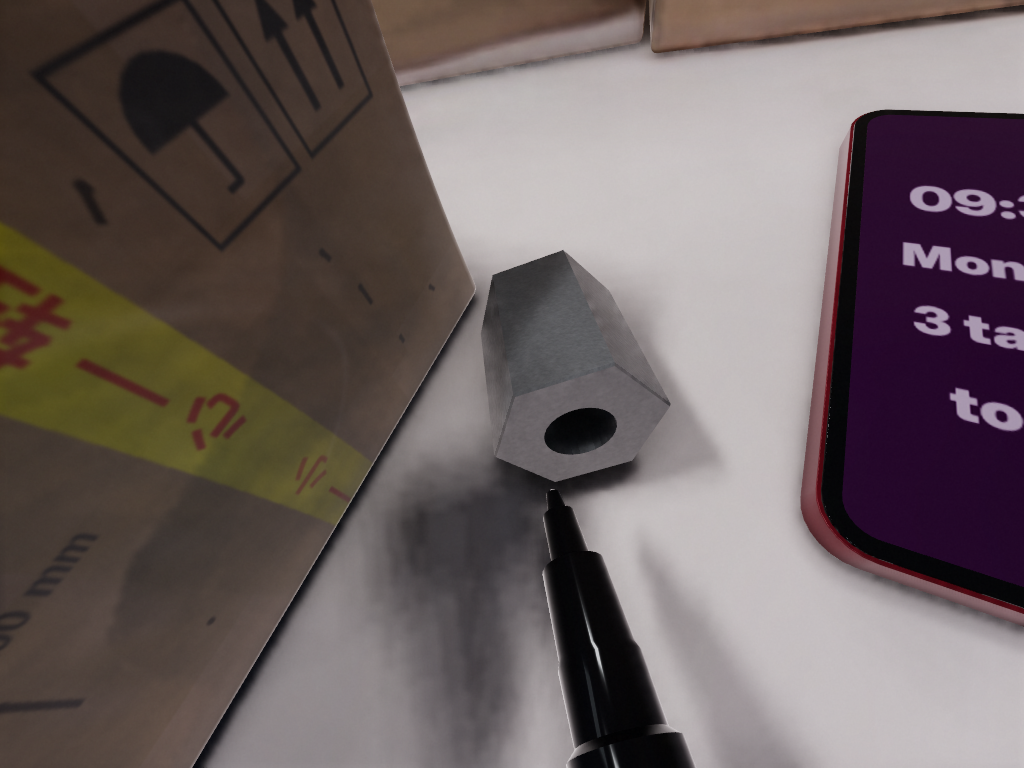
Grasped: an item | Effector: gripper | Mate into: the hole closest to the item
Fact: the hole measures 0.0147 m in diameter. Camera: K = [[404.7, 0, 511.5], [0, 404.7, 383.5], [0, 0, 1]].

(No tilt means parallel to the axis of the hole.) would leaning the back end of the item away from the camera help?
yes

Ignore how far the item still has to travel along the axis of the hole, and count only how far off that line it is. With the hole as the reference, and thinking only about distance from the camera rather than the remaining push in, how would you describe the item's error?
Further from the camera than the target

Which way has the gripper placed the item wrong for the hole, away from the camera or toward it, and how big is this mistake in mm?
Away from the camera, 1.2 mm.

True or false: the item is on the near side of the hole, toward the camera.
False

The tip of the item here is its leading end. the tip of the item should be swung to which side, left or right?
right

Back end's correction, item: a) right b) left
b

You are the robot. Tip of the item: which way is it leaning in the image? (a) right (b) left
b

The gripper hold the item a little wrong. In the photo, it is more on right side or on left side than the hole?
Left side

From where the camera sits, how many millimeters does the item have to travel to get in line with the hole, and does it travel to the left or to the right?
8.2 mm, to the right
